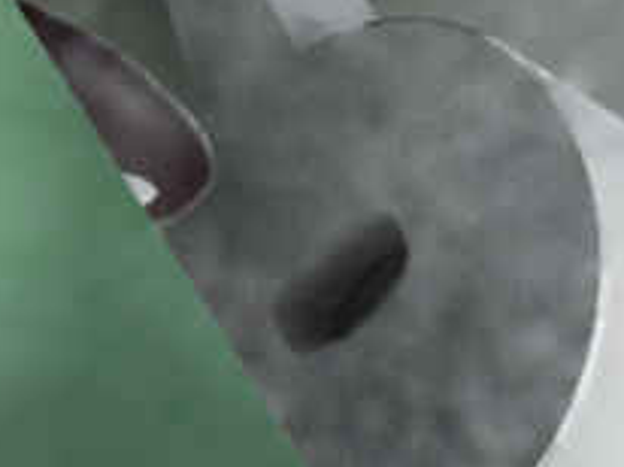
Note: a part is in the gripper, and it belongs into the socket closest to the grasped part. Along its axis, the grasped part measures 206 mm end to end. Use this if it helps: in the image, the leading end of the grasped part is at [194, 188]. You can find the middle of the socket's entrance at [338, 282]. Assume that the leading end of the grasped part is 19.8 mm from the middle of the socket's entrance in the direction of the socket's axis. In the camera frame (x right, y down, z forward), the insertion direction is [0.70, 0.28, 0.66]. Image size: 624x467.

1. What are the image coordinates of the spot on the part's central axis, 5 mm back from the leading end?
[155, 172]

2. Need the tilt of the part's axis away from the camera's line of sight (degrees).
54

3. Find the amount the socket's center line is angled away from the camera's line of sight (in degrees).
41

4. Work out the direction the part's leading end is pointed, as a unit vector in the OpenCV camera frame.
[0.74, 0.32, 0.59]

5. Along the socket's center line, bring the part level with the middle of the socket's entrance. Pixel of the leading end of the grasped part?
[323, 235]

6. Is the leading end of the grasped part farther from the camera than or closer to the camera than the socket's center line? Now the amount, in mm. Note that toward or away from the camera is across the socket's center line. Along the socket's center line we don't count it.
4 mm farther

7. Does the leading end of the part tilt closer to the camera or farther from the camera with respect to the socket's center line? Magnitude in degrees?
5 degrees closer

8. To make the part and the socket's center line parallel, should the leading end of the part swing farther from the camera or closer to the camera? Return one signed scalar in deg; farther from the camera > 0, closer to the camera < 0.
5
